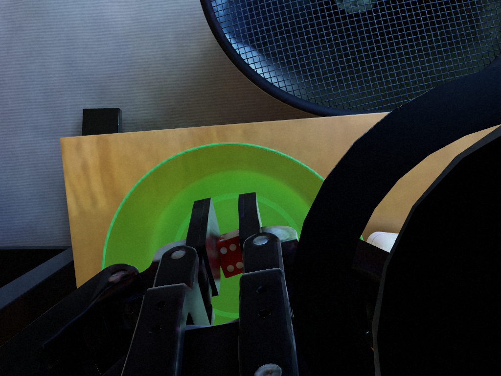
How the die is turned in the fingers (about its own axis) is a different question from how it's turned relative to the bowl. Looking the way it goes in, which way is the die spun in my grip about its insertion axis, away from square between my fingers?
Counterclockwise

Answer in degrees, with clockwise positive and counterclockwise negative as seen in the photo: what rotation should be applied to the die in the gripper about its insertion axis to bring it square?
+10°

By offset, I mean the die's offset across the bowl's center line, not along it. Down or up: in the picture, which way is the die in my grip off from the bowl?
up

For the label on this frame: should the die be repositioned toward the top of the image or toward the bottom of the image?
Bottom

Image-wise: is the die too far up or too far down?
Too far up

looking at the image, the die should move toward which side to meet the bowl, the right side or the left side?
the left side

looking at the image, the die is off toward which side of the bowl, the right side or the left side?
the right side
